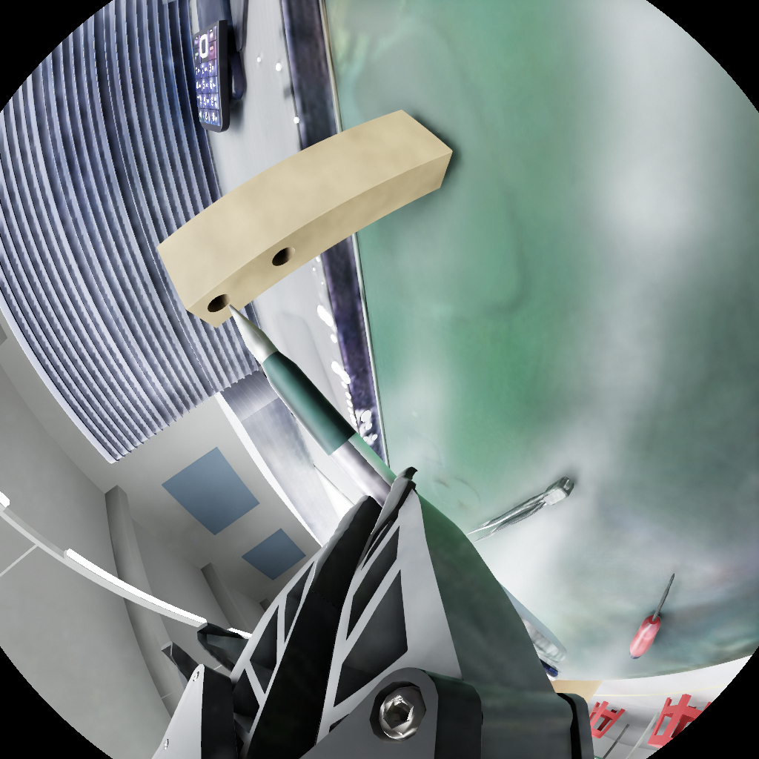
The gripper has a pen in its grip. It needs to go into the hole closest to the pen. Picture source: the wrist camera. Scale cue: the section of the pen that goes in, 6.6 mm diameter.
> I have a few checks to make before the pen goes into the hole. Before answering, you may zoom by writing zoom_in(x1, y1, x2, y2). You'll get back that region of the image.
zoom_in(160, 240, 290, 370)
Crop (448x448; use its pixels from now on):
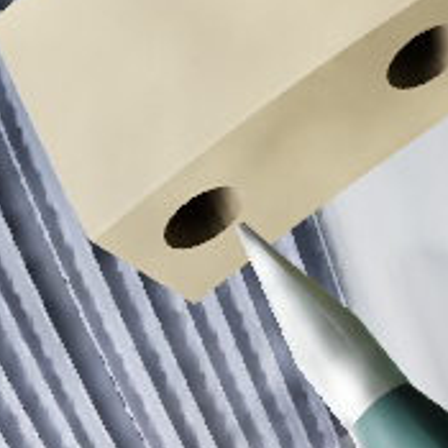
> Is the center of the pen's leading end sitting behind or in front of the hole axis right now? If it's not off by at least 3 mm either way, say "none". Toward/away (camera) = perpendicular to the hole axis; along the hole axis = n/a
none
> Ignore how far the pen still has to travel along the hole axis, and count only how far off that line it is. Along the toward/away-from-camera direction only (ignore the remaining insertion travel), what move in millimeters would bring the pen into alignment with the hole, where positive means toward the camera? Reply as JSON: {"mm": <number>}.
{"mm": -1.8}
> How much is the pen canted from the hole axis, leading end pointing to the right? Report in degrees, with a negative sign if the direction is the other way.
-5
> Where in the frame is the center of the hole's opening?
(204, 218)
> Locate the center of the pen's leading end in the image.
(240, 226)
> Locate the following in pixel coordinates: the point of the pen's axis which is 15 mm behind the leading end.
(331, 345)
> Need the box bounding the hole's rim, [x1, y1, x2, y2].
[164, 186, 243, 249]
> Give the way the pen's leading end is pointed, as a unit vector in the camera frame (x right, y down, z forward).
[-0.66, -0.75, 0.04]
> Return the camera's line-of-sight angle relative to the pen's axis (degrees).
60°
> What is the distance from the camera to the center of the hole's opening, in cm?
10.7 cm
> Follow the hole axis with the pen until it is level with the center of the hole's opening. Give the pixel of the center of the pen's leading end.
(222, 194)
